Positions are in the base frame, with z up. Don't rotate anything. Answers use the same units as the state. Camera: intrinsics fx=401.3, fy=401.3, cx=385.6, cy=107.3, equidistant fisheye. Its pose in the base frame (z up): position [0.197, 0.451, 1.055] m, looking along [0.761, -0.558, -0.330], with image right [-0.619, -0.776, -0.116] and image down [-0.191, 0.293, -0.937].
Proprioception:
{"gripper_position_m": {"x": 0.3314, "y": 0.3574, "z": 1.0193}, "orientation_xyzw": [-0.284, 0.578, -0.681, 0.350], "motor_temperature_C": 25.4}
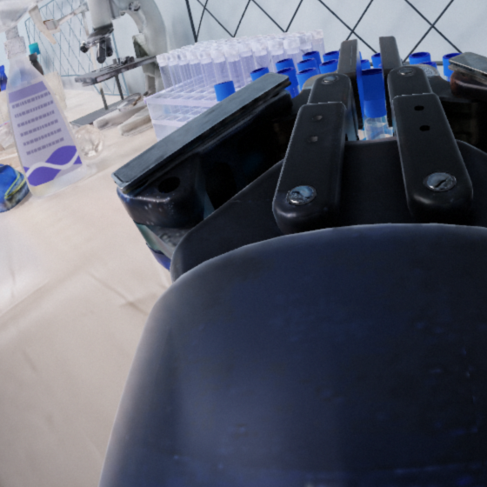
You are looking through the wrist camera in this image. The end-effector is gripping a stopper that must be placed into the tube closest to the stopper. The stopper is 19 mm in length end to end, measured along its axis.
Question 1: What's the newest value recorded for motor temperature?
25.4 C
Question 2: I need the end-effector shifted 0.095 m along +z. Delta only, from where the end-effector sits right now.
{"x": 0.0000, "y": 0.0000, "z": 0.0950}
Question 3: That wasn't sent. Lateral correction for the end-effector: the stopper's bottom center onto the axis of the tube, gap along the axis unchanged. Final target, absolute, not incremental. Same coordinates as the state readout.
{"x": 0.3315, "y": 0.3575, "z": 1.0193}
